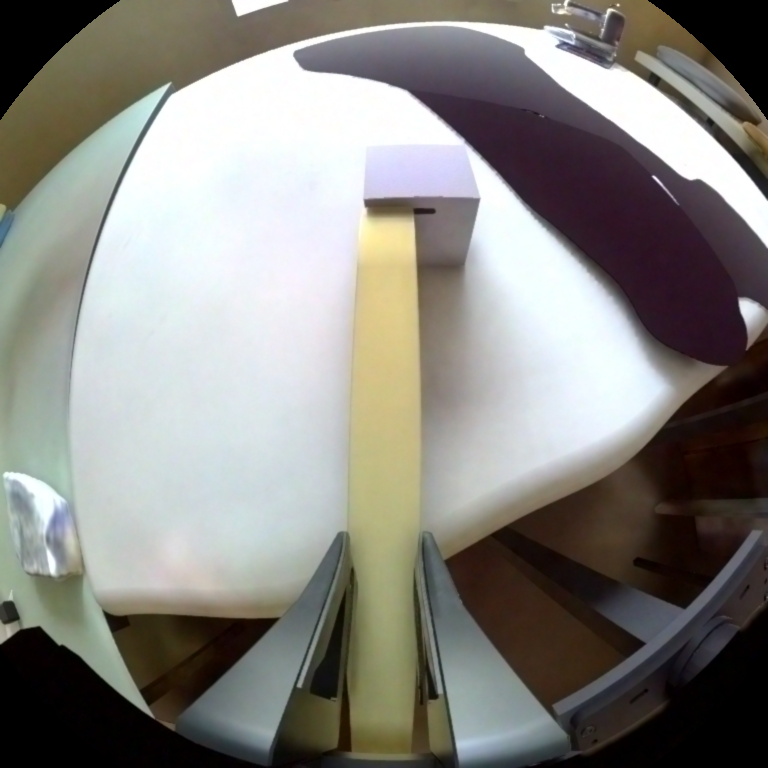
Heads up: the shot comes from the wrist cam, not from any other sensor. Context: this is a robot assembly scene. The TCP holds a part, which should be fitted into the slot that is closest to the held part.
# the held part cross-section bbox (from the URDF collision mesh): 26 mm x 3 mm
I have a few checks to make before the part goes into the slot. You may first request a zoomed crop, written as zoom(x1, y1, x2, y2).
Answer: zoom(270, 190, 470, 390)
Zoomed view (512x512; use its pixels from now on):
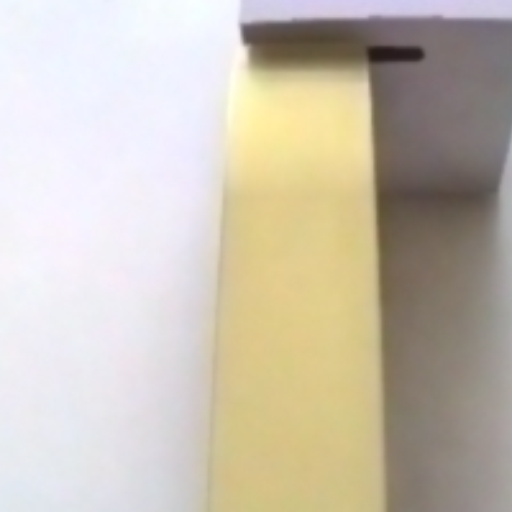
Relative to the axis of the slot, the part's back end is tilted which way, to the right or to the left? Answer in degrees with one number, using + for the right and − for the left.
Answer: -1
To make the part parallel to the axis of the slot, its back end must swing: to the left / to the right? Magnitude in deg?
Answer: 1 degree right
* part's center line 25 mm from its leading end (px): (299,140)
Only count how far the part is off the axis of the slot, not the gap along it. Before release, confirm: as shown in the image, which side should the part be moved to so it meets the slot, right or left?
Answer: Right
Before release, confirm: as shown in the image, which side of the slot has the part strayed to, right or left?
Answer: Left
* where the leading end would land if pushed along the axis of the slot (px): (300,46)
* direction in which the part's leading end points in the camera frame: [0.01, -0.96, 0.27]
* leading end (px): (300,48)
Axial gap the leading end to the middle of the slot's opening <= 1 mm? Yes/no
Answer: yes
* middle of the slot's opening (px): (355,55)
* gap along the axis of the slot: 0.6 mm
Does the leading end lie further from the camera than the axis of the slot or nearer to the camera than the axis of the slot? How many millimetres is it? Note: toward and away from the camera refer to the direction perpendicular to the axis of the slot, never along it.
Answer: 3.0 mm nearer
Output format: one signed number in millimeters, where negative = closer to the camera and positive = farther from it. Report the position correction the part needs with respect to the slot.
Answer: 3.0
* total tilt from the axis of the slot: 1 degree
